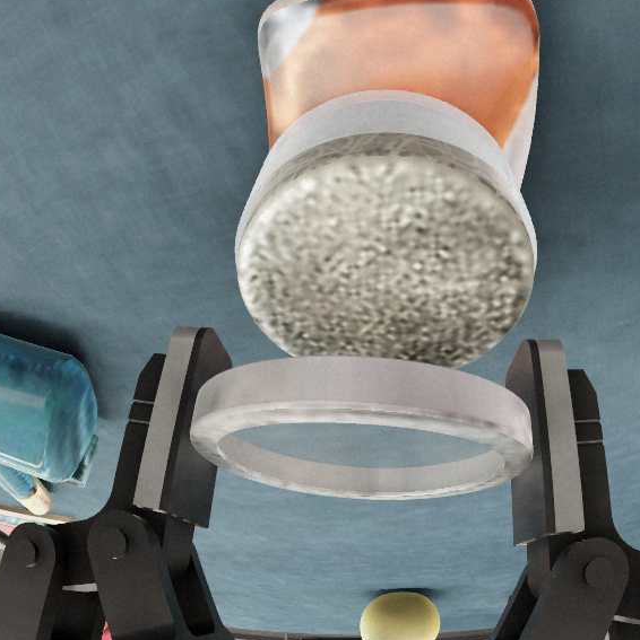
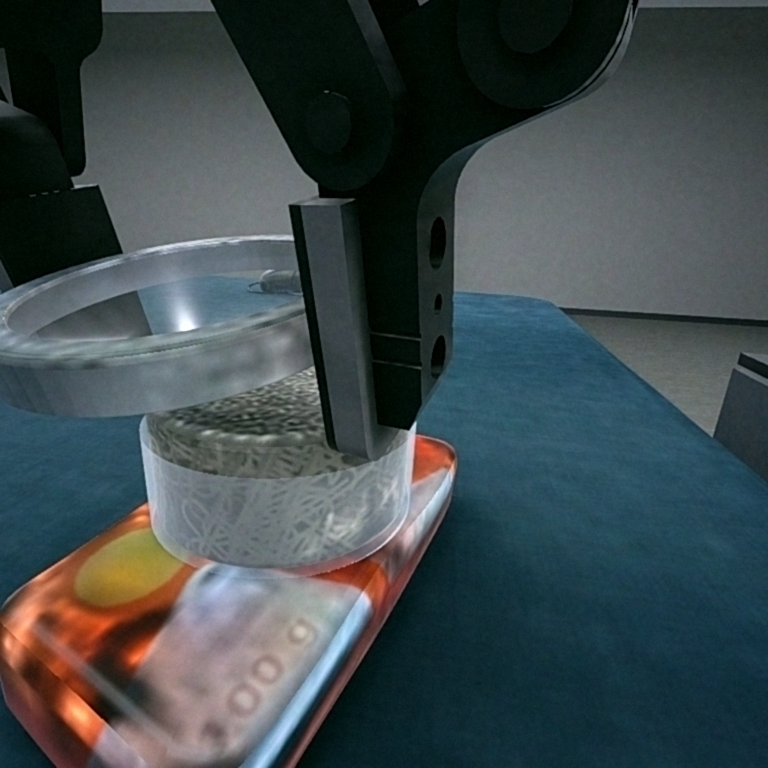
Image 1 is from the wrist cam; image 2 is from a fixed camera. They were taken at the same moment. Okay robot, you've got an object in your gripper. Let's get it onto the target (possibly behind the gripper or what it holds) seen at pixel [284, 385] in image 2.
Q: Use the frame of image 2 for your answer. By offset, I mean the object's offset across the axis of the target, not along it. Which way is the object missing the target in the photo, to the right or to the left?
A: It's missing it to the left.

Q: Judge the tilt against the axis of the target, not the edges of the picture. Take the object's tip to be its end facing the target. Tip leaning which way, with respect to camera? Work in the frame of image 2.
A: Away from the camera.

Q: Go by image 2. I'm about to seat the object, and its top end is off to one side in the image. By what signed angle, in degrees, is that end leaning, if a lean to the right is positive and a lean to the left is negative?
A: -9.4°

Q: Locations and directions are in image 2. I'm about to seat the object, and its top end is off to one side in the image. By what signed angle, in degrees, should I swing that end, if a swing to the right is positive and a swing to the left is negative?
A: 9.4°

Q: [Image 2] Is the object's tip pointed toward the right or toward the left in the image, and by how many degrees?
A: Toward the right, 9.4°

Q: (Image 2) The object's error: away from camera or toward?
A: Toward the camera.

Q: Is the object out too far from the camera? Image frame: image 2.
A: No
